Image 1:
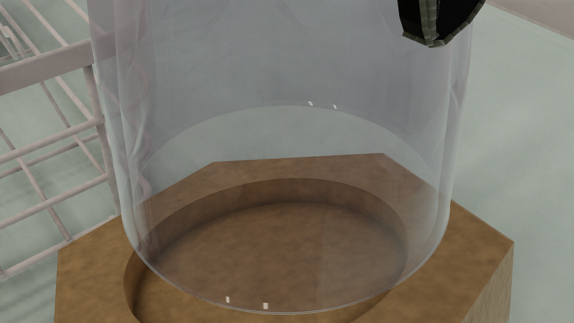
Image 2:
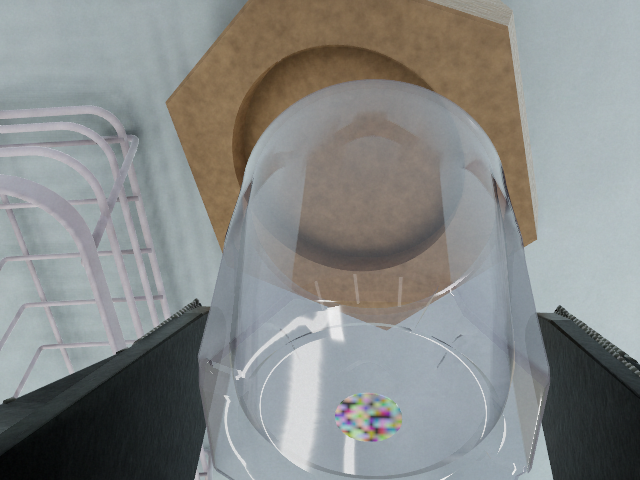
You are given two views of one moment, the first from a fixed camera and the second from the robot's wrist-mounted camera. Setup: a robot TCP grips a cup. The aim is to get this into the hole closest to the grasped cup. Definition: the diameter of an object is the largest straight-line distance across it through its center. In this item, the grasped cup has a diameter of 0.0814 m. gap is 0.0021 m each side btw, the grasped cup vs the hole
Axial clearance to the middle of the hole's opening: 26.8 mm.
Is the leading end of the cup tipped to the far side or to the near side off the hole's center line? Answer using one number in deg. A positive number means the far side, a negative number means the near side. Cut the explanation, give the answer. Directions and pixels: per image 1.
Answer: +12
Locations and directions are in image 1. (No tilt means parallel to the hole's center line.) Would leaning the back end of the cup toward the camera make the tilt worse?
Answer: Yes
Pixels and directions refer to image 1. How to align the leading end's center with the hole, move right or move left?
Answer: Left
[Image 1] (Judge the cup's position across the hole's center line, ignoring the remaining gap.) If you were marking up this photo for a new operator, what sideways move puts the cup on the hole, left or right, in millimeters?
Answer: Left, 8.4 mm
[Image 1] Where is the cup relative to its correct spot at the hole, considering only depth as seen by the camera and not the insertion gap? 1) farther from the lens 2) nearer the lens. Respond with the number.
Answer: 2
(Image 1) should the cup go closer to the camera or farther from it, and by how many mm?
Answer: farther from the camera, 15.5 mm
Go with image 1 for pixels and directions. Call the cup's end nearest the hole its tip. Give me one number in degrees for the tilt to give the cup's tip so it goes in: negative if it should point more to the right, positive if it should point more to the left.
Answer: -6°
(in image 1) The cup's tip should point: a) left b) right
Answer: b
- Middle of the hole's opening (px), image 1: (265, 244)
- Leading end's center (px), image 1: (285, 186)
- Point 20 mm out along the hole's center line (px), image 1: (254, 187)
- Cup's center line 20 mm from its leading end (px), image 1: (284, 120)
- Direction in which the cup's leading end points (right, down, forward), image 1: [0.01, 0.80, 0.60]
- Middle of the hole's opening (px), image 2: (342, 168)
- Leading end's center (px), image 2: (372, 207)
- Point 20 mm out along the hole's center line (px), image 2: (325, 191)
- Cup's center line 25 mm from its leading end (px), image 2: (371, 248)
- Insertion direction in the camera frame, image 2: [0.31, -0.48, 0.82]
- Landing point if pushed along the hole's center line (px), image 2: (390, 174)
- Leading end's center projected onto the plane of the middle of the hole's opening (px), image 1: (298, 270)
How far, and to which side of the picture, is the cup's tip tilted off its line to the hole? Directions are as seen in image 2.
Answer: 13° to the left
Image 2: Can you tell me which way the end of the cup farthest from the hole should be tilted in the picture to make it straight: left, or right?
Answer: Left
